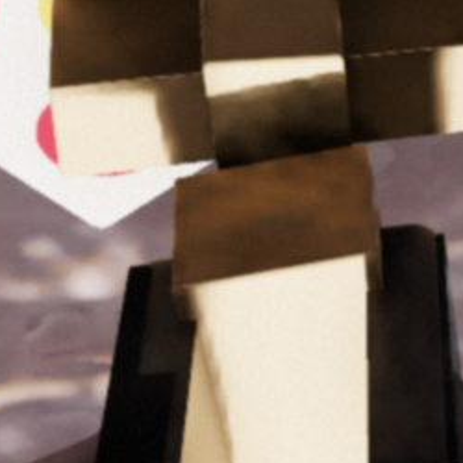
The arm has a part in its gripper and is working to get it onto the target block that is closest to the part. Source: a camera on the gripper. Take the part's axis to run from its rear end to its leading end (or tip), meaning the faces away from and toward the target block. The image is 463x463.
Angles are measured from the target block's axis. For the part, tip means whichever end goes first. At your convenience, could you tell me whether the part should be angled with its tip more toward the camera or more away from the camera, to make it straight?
Toward
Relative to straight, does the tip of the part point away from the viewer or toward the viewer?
away
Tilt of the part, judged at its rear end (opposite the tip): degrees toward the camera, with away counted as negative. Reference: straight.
4.8°
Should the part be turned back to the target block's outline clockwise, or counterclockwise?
clockwise
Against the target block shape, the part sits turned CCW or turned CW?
CCW
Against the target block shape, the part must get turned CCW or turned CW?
CW
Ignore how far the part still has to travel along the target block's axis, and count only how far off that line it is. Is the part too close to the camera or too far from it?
Too far
